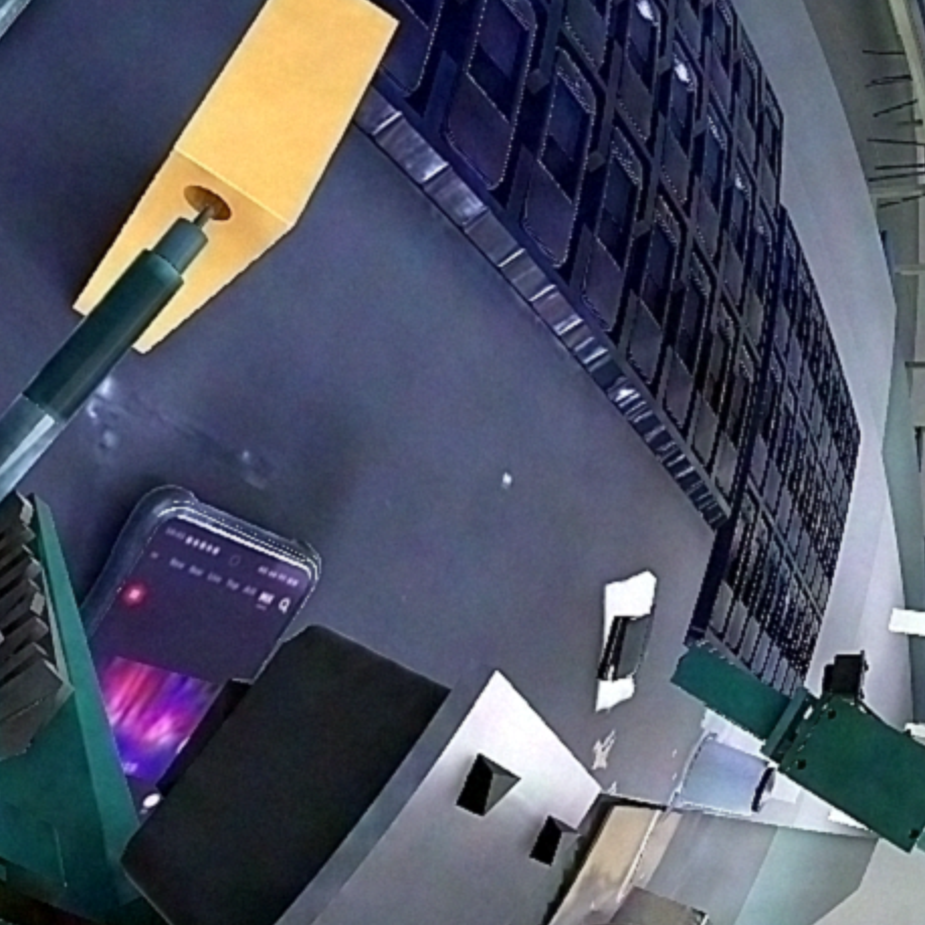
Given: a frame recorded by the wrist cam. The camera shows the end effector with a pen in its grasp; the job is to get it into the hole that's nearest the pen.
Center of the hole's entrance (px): (207, 203)
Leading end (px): (211, 206)
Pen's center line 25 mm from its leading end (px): (121, 316)
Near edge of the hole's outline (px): (213, 192)
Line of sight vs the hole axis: 63 degrees
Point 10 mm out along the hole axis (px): (181, 245)
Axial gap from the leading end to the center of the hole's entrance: 5.1 mm
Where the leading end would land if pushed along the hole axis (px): (225, 184)
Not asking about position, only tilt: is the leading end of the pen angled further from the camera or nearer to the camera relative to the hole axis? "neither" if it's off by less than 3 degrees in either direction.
Nearer
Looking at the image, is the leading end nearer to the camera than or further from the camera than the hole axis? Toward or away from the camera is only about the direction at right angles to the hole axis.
Nearer
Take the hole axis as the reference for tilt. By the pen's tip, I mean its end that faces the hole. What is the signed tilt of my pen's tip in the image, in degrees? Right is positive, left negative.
7°
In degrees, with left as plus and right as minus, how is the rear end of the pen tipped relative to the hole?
+7°
